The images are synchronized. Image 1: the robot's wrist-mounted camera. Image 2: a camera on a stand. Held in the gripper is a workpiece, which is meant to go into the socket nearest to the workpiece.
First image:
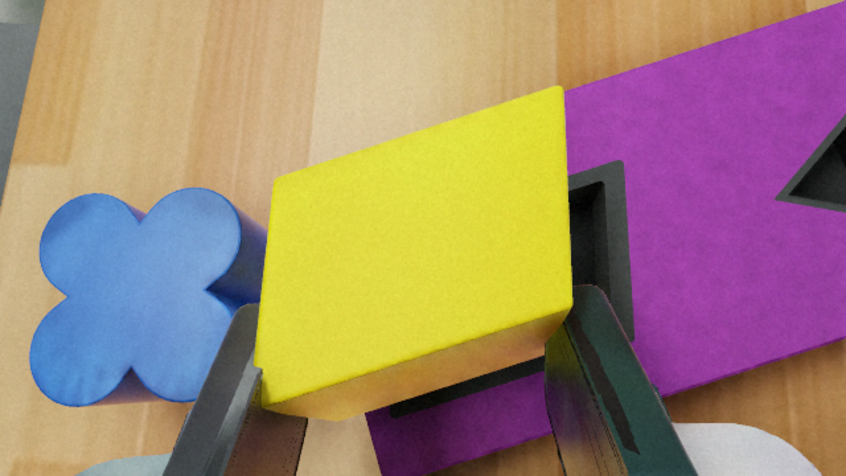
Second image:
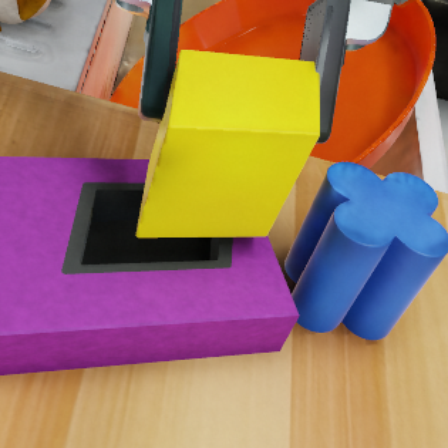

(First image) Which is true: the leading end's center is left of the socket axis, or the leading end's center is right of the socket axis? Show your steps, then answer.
Leading end at (442, 306), socket at (510, 284)
Gap along the axis ≈ 8.4 mm
Pushed straight in, it lands at (444, 312)
Its miss has a component of 67.1 px left
Scale that way ≈ 5.13 px/mm
Offset = 67.1 / 5.13 = 13.1 mm
So: Left
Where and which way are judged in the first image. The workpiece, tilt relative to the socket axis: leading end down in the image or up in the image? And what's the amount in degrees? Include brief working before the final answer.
Leading end at (442, 306)
30 mm back along its center line: (422, 263)
If it were straight, that would be at (430, 277)
The difference has a component of 14.0 px up in the image
At about 7.22 px/mm, that's 14.0 / 7.22 = 1.9 mm
Its back end leans asin(1.9 / 30) = 4° that way, so its leading end points down in the image
So: Down, 4°
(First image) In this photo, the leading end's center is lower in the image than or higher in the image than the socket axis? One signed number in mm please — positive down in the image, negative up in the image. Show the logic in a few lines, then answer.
Leading end at (442, 306), socket at (510, 284)
Gap along the axis ≈ 8.4 mm
Pushed straight in, it lands at (444, 312)
Its miss has a component of 27.2 px down in the image
Scale that way ≈ 5.08 px/mm
Offset = 27.2 / 5.08 = 5.4 mm
So: 5.4
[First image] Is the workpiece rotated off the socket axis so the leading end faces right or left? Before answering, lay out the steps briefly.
Leading end at (442, 306)
30 mm back along its center line: (422, 263)
If it were straight, that would be at (430, 277)
The difference has a component of 8.0 px left
At about 7.32 px/mm, that's 8.0 / 7.32 = 1.1 mm
Its back end leans asin(1.1 / 30) = 2° that way, so its leading end points right
So: Right
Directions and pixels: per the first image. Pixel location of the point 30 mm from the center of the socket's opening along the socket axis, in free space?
(522, 250)
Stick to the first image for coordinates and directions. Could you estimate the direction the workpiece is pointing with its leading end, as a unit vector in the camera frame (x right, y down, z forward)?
[0.12, 0.30, 0.95]
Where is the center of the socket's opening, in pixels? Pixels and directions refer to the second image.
(156, 224)
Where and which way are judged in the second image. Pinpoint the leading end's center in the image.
(207, 200)
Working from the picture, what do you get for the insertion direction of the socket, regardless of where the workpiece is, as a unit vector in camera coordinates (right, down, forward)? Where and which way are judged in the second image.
[-0.26, 0.58, 0.77]
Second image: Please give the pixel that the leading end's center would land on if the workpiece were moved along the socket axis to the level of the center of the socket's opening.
(200, 221)
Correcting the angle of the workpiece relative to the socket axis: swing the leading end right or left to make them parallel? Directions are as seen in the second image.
Right
